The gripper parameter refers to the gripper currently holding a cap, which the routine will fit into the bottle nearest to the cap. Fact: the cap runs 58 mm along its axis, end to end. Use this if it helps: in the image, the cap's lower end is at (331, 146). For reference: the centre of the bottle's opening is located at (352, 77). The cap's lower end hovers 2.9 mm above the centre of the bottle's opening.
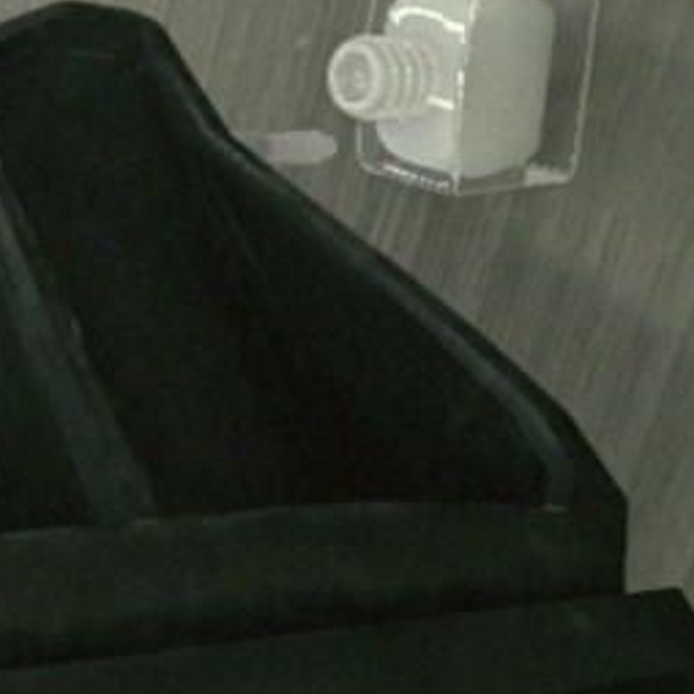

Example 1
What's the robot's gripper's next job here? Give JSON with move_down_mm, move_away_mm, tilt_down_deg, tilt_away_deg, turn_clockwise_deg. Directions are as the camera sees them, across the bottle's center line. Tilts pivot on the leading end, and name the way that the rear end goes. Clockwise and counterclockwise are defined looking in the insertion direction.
{"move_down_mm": -9.5, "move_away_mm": -1.5, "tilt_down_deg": 1, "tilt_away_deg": -4, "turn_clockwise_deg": 0}
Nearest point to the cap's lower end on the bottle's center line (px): (336, 76)
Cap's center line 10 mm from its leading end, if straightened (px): (276, 149)
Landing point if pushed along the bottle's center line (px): (346, 145)
